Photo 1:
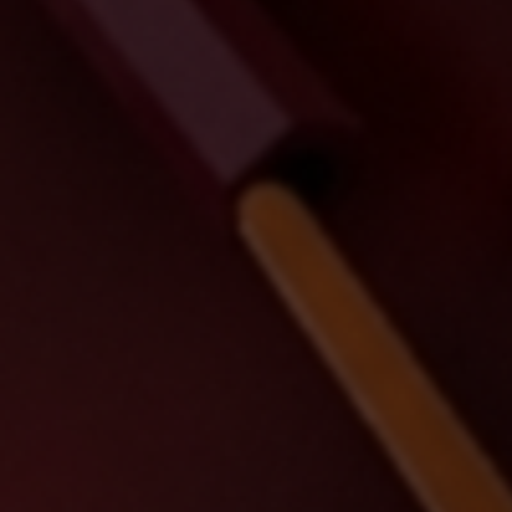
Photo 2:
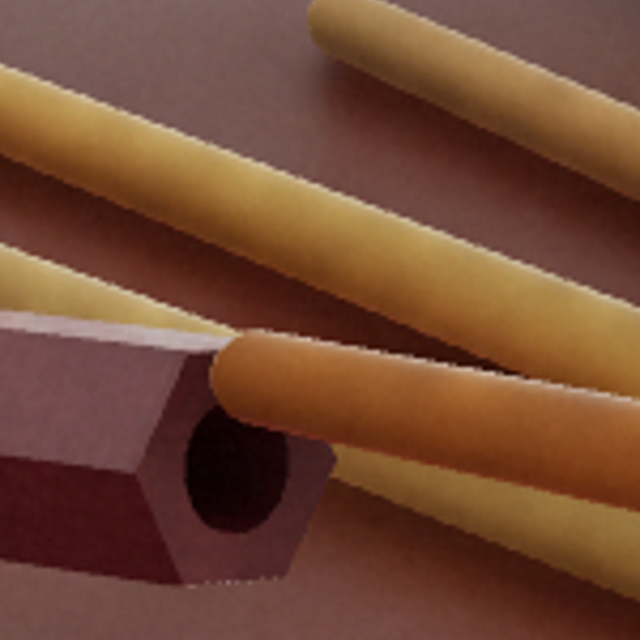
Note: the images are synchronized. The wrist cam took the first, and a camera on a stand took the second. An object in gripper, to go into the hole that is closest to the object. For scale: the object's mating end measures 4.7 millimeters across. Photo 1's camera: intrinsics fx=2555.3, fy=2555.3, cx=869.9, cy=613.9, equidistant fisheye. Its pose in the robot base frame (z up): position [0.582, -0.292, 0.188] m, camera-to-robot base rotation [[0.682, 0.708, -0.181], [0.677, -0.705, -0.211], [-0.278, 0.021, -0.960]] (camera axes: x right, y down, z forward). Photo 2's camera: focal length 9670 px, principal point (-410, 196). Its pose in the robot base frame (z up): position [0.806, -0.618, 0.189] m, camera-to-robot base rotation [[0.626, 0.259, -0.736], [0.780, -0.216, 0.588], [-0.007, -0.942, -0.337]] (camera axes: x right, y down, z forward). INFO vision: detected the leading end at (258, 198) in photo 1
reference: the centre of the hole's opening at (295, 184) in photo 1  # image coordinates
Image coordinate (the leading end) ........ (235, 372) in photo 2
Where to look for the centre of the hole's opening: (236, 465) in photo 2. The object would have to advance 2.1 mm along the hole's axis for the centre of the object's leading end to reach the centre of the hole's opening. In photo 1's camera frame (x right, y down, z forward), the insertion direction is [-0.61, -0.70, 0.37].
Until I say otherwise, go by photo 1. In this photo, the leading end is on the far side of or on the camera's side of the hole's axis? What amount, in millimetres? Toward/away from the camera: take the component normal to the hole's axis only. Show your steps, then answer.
Photo 1: leading end at (258, 198), hole at (295, 184)
Photo 2: leading end at (235, 372), hole at (236, 465)
Let g be the gap along the axis, d the offset away from photo 1's camera, and s the offset to the right in photo 1
s ≈ -2.6 mm
In photo 1 it looks -0.9 mm out along the axis: 0.8 g + 0.6 d + 0.01 s = -0.9
In photo 2 it looks -4.2 mm across the axis (down is positive): 1.0 d - 0.03 s = -4.2
Solving: g = 2.1 mm, d = -4.3 mm
So: 4.3 mm to the camera's side
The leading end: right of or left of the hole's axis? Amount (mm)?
2.6 mm left
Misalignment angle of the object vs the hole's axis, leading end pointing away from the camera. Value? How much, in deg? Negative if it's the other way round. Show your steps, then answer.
If it were straight, the object would be seen about 52° from end-on
It's seen about 55° from end-on
Its rear end leans 55 - 52 = 3° away from the camera, so its leading end points towards the camera
So: -3
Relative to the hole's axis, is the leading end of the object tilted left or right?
right
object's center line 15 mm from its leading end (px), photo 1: (363, 349)
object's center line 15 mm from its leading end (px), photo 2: (443, 415)
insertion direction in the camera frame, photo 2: [-0.61, -0.07, 0.79]
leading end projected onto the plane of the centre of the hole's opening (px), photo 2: (205, 369)
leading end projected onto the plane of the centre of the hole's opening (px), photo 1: (243, 179)
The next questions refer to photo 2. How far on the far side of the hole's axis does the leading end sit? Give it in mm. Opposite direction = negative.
-2.7
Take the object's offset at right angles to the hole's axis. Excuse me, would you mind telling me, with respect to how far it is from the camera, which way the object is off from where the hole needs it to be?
Too near the camera
